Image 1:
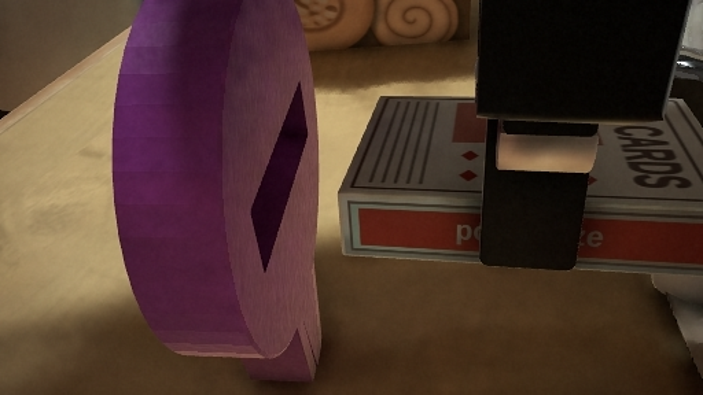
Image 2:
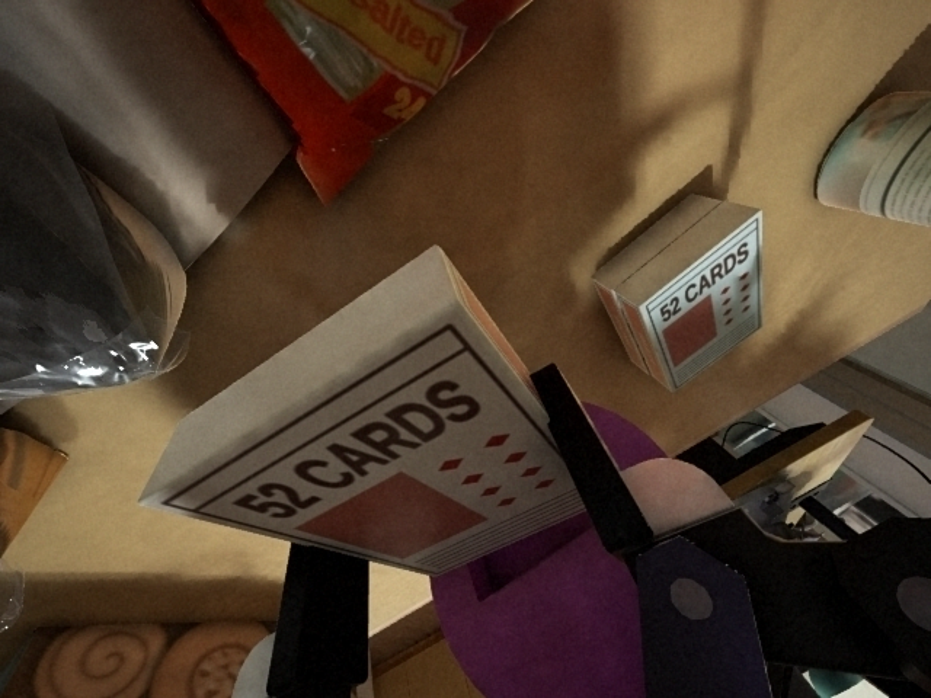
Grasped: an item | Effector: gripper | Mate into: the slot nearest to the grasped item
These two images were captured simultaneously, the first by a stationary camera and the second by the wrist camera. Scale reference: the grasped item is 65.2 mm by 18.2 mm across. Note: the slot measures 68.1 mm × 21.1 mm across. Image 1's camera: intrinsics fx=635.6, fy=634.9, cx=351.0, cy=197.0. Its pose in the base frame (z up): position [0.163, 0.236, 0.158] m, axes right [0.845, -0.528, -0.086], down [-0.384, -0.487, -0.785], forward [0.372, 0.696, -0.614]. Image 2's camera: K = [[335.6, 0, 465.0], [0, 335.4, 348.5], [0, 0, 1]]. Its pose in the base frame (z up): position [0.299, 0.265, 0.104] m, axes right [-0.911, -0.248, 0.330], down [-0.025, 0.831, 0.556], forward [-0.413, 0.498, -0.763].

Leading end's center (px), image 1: [363, 165]
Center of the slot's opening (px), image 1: [284, 166]
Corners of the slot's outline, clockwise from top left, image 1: [299, 79], [308, 134], [264, 275], [250, 211]
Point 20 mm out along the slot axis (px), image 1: [352, 165]
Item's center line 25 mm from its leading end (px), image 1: [452, 168]
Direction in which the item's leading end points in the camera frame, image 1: [-0.98, -0.04, 0.20]
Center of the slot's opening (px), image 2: [537, 526]
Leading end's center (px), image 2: [509, 513]
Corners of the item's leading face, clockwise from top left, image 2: [427, 523], [584, 448], [612, 500], [434, 578]
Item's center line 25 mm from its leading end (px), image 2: [473, 491]
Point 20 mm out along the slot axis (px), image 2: [512, 514]
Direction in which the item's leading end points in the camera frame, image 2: [0.50, 0.58, 0.65]
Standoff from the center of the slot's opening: 23 mm
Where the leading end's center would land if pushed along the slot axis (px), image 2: [537, 526]
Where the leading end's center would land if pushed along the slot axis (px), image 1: [284, 165]
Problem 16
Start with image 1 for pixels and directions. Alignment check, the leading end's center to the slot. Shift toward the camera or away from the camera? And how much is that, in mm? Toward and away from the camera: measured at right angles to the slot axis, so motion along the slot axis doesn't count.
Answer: 0 mm
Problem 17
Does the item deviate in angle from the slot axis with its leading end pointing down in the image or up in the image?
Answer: Up
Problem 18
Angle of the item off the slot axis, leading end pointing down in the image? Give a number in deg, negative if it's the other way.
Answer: -2
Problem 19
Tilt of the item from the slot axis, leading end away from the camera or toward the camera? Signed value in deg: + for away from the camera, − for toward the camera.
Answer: 4
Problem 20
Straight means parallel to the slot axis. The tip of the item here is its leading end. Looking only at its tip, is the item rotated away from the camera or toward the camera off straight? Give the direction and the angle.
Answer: Away from the camera, 4°
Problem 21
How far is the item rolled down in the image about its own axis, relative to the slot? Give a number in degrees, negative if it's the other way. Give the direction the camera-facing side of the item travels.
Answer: -8
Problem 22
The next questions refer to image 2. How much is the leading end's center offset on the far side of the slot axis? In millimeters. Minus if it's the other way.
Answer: 0
